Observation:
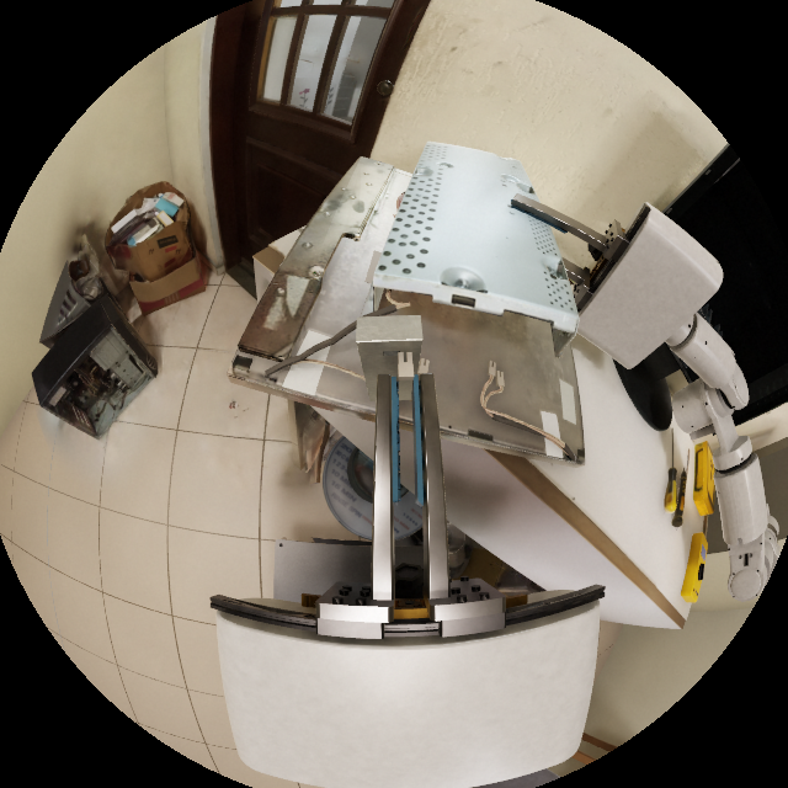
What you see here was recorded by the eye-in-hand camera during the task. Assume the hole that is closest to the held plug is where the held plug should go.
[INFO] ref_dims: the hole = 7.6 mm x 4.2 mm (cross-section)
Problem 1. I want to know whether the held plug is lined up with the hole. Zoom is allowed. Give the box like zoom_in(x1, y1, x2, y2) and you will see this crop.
zoom_in(330, 280, 460, 410)
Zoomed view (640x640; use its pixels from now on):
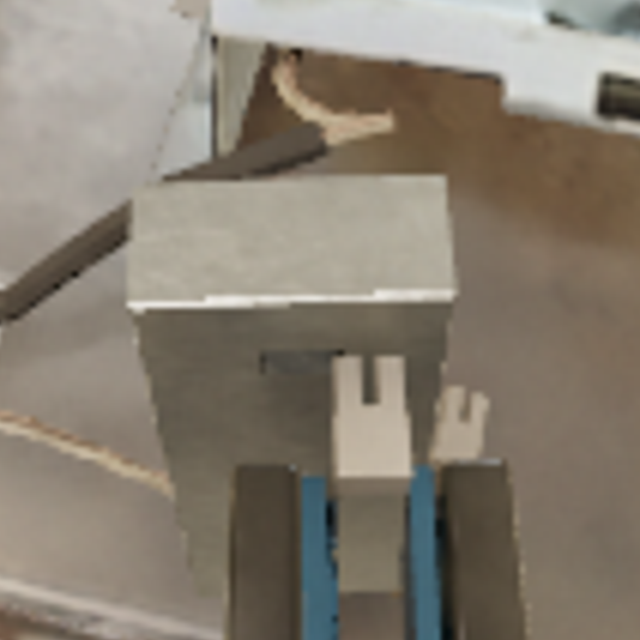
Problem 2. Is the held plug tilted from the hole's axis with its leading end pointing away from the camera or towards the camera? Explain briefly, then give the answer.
Leading end at (368, 365)
10 mm back along its center line: (372, 456)
If it were straight, that would be at (374, 463)
The difference has a component of 6.5 px towards the camera
At about 4.96 px/mm, that's 6.5 / 4.96 = 1.3 mm
Its back end leans asin(1.3 / 10) = 7° that way, so its leading end points away from the camera
So: away
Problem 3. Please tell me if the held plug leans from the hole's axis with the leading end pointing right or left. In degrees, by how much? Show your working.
Leading end at (368, 365)
10 mm back along its center line: (372, 456)
If it were straight, that would be at (374, 463)
The difference has a component of 1.4 px left
At about 11.38 px/mm, that's 1.4 / 11.38 = 0.1 mm
Its back end leans asin(0.1 / 10) = 1° that way, so its leading end points right
So: right, 1°
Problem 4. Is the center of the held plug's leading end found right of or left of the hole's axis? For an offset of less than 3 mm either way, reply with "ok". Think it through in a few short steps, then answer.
Leading end at (368, 365), hole at (302, 362)
Gap along the axis ≈ 0.7 mm
Pushed straight in, it lands at (367, 358)
Its miss has a component of 64.9 px right
Scale that way ≈ 10.92 px/mm
Offset = 64.9 / 10.92 = 5.9 mm
So: right
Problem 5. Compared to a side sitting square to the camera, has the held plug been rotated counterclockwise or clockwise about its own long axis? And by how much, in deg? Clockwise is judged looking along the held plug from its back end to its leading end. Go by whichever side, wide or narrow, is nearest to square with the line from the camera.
Hard to tell from this view: somewhere between 22° clockwise and 17° counterclockwise. I'd look again from closer, or from another side.
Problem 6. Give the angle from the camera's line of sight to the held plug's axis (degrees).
53°
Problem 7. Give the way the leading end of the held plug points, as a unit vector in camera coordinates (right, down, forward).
[-0.02, -0.87, 0.49]
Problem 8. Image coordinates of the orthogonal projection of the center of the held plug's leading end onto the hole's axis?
(303, 368)
